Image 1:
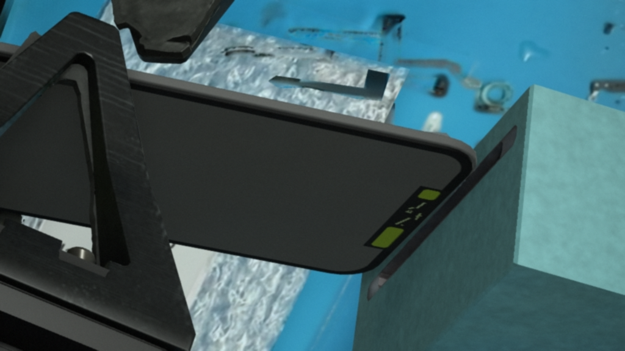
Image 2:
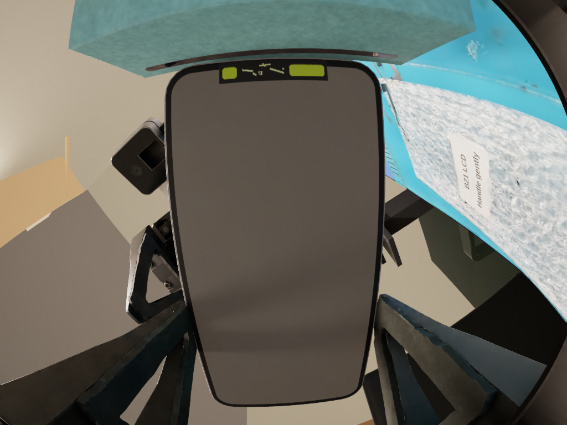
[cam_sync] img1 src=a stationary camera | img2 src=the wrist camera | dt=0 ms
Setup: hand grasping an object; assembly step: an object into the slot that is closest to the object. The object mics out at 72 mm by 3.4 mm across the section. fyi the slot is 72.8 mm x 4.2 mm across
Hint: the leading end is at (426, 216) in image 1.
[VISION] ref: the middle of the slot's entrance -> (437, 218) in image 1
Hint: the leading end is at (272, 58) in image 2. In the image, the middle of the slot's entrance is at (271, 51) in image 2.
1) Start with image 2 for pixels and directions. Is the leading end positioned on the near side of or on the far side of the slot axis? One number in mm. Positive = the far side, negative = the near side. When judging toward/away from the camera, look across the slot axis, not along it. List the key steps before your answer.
Image 2: leading end at (272, 58), slot at (271, 51)
Image 1: leading end at (426, 216), slot at (437, 218)
Let g be the gap along the axis, d the offset away from image 2's camera, and s the offset to the right in image 2
s ≈ 0.3 mm
In image 2 it looks 2.4 mm out along the axis: 0.94 g + 0.34 d = 2.4
In image 1 it looks 0.2 mm across the axis (down is positive): -0.86 d + 0.52 s = 0.2
Solving: g = 2.6 mm, d = -0.1 mm
Answer: -0.1

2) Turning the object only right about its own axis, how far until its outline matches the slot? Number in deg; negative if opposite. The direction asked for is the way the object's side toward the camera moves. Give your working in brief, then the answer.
Across its leading end, its midline runs from (179, 67) to (364, 62)
Matched to the slot, that would run from (180, 68) to (365, 61)
So it's rolled about 1° right
Answer: -1

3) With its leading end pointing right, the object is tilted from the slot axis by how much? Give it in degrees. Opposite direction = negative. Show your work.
Leading end at (272, 58)
50 mm back along its center line: (278, 211)
If it were straight, that would be at (280, 207)
The difference has a component of 1.9 px left
At about 3.06 px/mm, that's 1.9 / 3.06 = 0.6 mm
Its rear end leans asin(0.6 / 50) = 1° that way, so its leading end points right
Answer: +1

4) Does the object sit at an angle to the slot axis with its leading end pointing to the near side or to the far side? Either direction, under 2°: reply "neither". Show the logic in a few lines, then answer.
Leading end at (272, 58)
50 mm back along its center line: (278, 211)
If it were straight, that would be at (280, 207)
The difference has a component of 4.2 px to the near side
At about 0.84 px/mm, that's 4.2 / 0.84 = 5.0 mm
Its rear end leans asin(5.0 / 50) = 6° that way, so its leading end points to the far side
Answer: far side
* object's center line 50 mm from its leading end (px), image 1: (216, 174)
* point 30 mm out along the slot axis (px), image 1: (313, 182)
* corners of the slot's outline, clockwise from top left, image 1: (503, 139), (501, 156), (377, 289), (379, 274)
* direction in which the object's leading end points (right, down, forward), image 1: [0.94, 0.19, 0.30]
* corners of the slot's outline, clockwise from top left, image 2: (162, 64), (380, 53), (375, 56), (167, 67)
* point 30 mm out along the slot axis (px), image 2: (276, 140)
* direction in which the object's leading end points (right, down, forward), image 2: [-0.04, -0.98, -0.19]
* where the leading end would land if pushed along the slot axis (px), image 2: (272, 51)
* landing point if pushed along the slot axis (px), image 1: (436, 219)

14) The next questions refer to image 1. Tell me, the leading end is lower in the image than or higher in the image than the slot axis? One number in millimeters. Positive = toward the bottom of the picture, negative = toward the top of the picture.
+0.2
